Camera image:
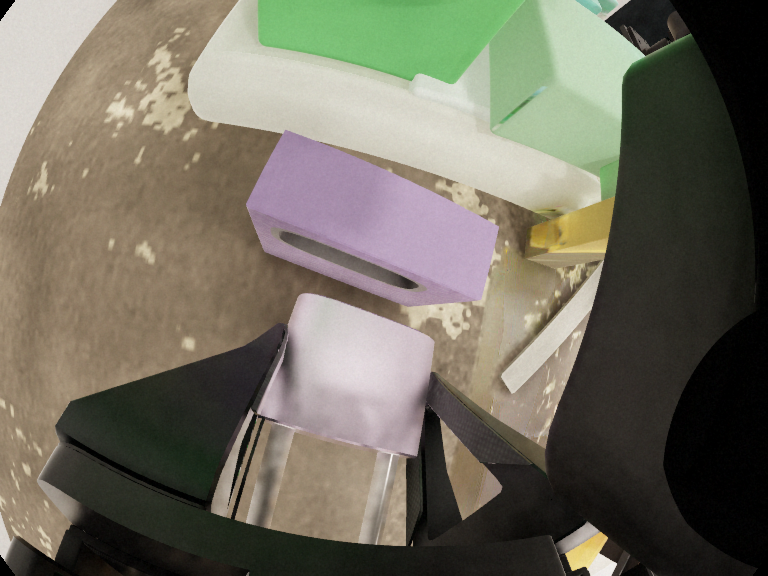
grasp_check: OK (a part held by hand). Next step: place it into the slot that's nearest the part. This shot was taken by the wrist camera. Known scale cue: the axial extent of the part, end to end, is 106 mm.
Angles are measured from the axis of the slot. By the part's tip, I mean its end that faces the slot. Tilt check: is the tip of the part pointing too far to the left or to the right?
left
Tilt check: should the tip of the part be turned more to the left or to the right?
right
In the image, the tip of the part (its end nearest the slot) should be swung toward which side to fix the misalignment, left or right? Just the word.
right
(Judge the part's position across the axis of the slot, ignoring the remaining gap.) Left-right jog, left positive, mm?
13.9 mm
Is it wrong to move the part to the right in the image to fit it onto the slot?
Yes
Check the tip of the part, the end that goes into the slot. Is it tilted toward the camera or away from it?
Away from it
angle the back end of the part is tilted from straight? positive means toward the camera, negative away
+23°
